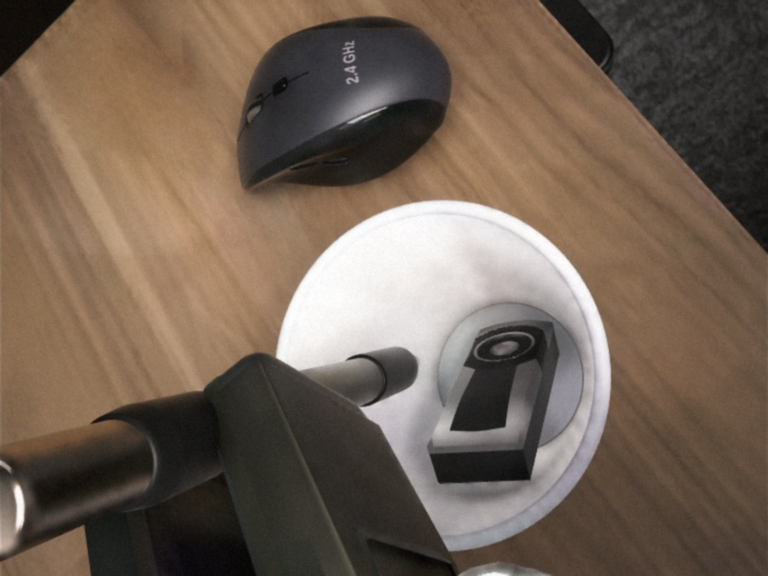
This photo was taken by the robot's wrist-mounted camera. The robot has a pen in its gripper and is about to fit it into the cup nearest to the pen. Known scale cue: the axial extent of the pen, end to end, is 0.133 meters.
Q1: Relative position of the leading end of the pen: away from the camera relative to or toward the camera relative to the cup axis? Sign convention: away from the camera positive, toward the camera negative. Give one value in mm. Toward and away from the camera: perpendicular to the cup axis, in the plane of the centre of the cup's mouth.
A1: 0
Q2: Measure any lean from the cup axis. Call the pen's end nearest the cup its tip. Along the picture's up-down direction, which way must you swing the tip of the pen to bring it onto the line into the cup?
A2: Downward
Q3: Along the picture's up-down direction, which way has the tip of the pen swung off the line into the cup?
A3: Upward
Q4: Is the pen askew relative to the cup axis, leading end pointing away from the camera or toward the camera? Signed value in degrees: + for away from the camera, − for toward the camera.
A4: 10
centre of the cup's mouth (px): (426, 369)
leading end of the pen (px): (412, 363)
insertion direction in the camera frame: [0.37, 0.13, 0.92]
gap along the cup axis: 12 mm
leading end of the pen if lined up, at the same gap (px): (410, 368)
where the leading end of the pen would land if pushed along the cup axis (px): (427, 364)
